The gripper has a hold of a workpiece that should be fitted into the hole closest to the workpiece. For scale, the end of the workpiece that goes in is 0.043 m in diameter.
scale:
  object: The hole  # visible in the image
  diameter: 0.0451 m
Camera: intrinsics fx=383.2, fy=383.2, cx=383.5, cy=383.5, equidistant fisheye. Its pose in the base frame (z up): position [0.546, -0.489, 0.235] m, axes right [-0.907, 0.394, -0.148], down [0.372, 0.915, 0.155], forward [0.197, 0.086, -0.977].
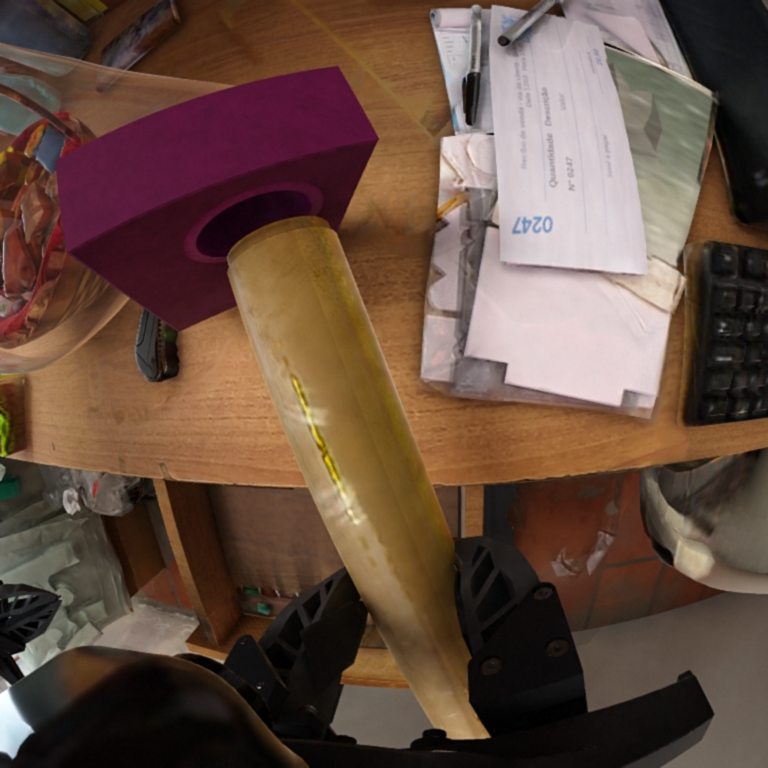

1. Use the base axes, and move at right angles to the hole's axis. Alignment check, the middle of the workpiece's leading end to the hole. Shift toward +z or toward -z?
+z
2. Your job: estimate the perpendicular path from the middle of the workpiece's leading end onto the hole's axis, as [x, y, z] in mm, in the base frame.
[3.7, 0.0, 7.1]
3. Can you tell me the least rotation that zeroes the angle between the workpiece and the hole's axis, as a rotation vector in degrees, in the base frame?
[-2, 0, 2]
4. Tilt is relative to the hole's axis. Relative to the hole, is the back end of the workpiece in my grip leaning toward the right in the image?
No
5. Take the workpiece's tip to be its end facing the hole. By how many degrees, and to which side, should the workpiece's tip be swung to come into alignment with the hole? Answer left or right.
3 degrees, left
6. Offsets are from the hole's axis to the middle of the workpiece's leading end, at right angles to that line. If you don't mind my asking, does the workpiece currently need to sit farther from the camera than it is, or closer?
closer
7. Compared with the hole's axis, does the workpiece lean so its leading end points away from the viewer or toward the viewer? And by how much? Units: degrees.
away, 1°
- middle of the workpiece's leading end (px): (278, 243)
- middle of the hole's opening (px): (254, 226)
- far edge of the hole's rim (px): (263, 245)
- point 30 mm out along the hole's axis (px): (283, 298)
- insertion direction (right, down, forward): [-0.39, -0.92, -0.09]
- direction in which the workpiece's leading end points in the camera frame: [-0.36, -0.93, -0.06]
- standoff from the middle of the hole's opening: 8.3 mm
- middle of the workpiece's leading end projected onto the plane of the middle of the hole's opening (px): (271, 225)
